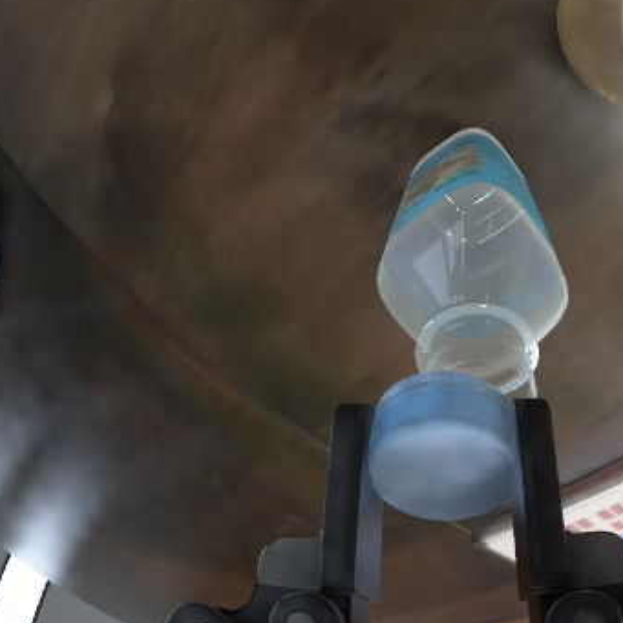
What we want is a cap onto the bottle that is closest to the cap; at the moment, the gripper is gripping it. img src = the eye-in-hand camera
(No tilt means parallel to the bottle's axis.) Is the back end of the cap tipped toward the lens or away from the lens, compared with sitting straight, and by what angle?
Toward the lens, 6°

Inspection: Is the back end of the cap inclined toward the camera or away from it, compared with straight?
The back end is inclined 6° toward the camera.

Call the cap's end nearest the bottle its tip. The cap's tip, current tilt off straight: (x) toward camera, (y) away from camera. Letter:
y

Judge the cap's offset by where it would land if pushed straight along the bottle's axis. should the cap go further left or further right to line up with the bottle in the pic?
further right
